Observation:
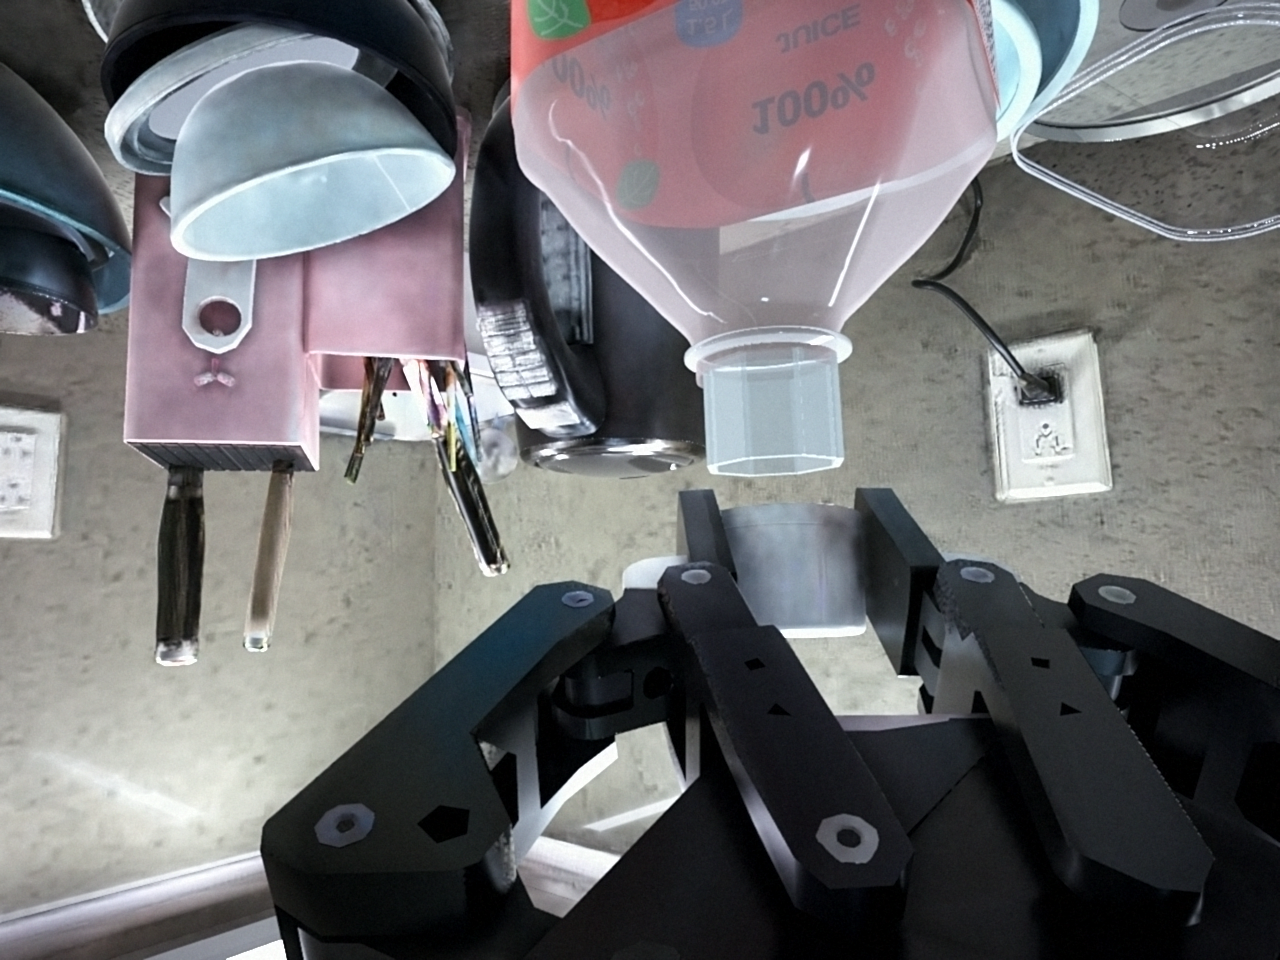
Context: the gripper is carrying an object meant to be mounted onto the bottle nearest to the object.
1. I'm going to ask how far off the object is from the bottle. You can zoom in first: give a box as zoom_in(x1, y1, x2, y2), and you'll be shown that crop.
zoom_in(620, 430, 870, 680)
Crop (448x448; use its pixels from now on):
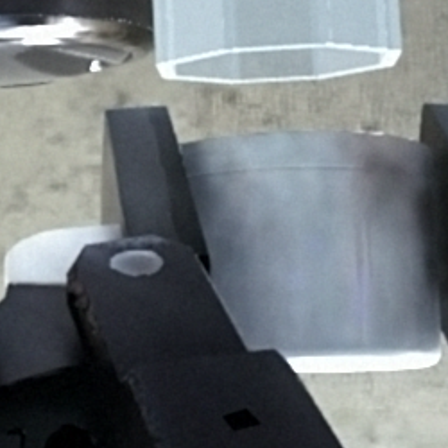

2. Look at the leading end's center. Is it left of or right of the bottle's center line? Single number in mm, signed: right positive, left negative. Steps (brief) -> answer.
Leading end at (287, 157), bottle at (276, 65)
Gap along the axis ≈ 8.8 mm
Pushed straight on, it lands at (283, 81)
Its miss has a component of 6.4 px right
Scale that way ≈ 9.07 px/mm
Offset = 6.4 / 9.07 = 0.7 mm
Answer: 0.7

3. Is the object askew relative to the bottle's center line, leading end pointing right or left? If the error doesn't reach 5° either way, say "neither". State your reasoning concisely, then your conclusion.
Leading end at (287, 157)
20 mm back along its center line: (295, 332)
If it were straight, that would be at (296, 333)
The difference has a component of 0.9 px left
At about 9.01 px/mm, that's 0.9 / 9.01 = 0.1 mm
Its rear end leans asin(0.1 / 20) = 0° that way
Answer: neither

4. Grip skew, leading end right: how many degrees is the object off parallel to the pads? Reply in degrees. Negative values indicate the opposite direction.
1

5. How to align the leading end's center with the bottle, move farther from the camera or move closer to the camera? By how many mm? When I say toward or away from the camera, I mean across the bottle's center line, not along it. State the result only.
closer, 12.7 mm

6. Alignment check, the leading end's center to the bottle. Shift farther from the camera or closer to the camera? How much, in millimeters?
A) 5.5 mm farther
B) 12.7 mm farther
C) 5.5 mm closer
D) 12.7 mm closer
D

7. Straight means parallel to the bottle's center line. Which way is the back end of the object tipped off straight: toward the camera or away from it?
The back end is tipped toward the camera.

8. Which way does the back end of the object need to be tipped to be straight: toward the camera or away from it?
The back end needs to be tipped away from the camera.

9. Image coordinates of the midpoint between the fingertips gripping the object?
(287, 184)

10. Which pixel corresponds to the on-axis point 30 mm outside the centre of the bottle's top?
(290, 348)
